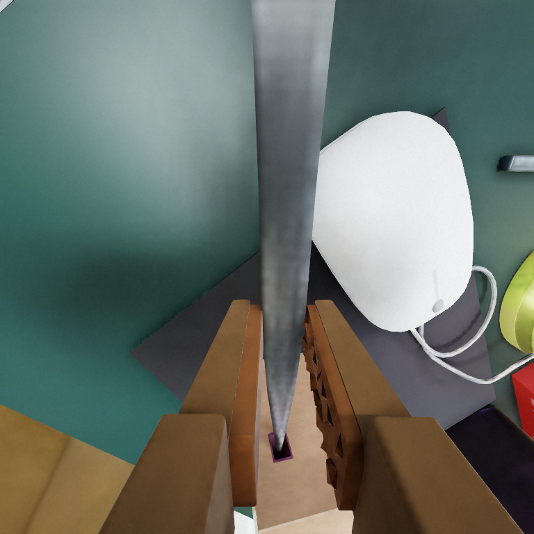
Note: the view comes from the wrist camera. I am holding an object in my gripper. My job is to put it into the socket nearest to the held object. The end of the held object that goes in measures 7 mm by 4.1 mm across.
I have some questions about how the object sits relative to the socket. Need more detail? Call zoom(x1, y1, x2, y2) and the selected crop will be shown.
zoom(230, 370, 340, 480)
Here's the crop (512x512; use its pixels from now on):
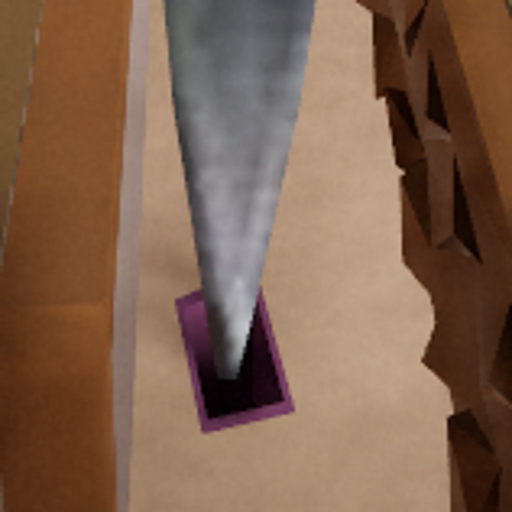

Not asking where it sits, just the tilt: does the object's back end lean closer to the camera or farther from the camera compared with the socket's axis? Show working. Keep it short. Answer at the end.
Leading end at (226, 330)
30 mm back along its center line: (232, 137)
If it were straight, that would be at (229, 73)
The difference has a component of 59.8 px closer to the camera
At about 11.9 px/mm, that's 59.8 / 11.9 = 5.0 mm
Its back end leans asin(5.0 / 30) = 10° that way, so its leading end points farther from the camera
Answer: closer

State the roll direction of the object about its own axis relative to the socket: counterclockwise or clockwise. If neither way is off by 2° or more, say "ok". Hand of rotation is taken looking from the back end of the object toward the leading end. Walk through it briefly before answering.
Across its leading end, its midline runs from (215, 330) to (236, 330)
Matched to the socket, that would run from (215, 333) to (236, 328)
So it's rolled about 13° clockwise
Answer: clockwise

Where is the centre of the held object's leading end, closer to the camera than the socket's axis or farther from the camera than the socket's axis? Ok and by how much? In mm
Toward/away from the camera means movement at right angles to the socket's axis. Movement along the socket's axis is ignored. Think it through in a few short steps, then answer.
Leading end at (226, 330), socket at (231, 351)
Gap along the axis ≈ 1.8 mm
Pushed straight in, it lands at (226, 344)
Its miss has a component of 6.6 px farther from the camera
Scale that way ≈ 12.33 px/mm
Offset = 6.6 / 12.33 = 0.5 mm
Answer: farther, 0.5 mm

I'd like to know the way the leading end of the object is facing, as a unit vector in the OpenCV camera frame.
[0.01, 0.83, 0.56]

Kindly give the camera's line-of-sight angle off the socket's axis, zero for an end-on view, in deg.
31°
